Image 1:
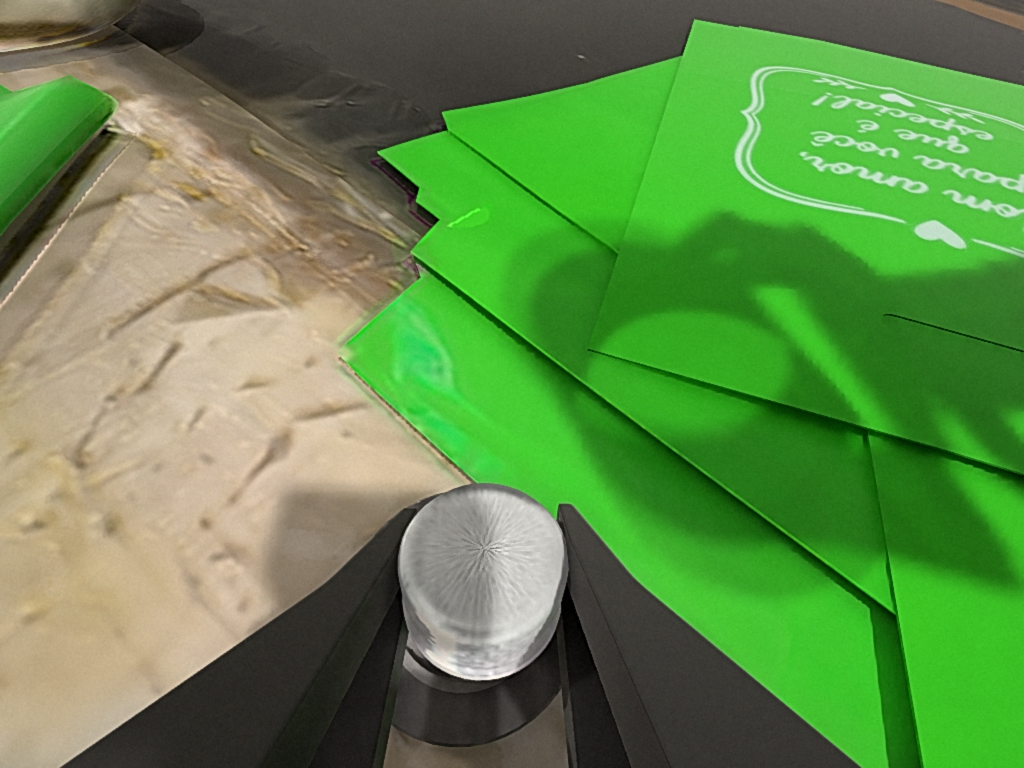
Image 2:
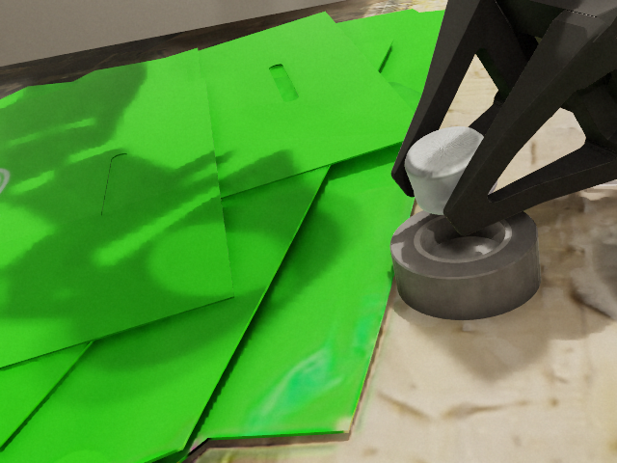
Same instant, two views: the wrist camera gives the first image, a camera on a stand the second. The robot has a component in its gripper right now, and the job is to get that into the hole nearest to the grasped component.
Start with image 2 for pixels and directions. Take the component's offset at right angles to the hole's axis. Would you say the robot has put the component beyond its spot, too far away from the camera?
Yes

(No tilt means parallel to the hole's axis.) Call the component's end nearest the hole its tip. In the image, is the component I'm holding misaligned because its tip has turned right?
Yes

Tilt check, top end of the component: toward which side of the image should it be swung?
Right

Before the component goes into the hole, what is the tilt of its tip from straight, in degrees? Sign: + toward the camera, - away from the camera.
-7°

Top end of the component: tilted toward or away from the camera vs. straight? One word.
toward
